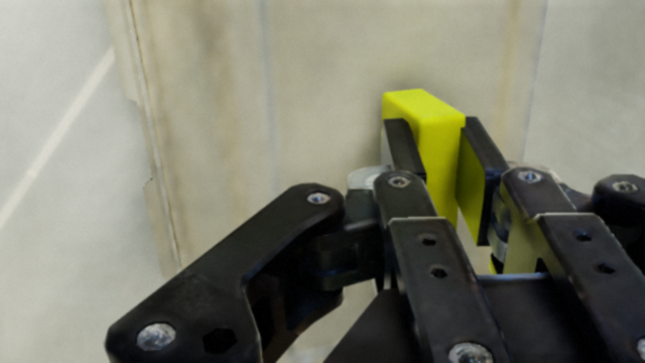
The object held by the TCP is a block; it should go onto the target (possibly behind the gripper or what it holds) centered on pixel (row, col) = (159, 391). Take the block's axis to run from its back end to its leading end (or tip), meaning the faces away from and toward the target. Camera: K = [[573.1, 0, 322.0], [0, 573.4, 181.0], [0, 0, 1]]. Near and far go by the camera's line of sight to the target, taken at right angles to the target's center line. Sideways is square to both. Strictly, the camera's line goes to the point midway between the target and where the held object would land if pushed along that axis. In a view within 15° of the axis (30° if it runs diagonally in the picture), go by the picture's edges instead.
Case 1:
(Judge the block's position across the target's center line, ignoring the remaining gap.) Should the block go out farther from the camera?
No
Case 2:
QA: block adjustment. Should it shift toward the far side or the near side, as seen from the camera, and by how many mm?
Near side, 2.8 mm
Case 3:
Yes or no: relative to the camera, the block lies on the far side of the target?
Yes
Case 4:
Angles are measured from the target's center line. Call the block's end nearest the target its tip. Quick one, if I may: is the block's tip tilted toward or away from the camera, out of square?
Away
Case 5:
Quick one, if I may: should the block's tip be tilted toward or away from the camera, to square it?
Toward
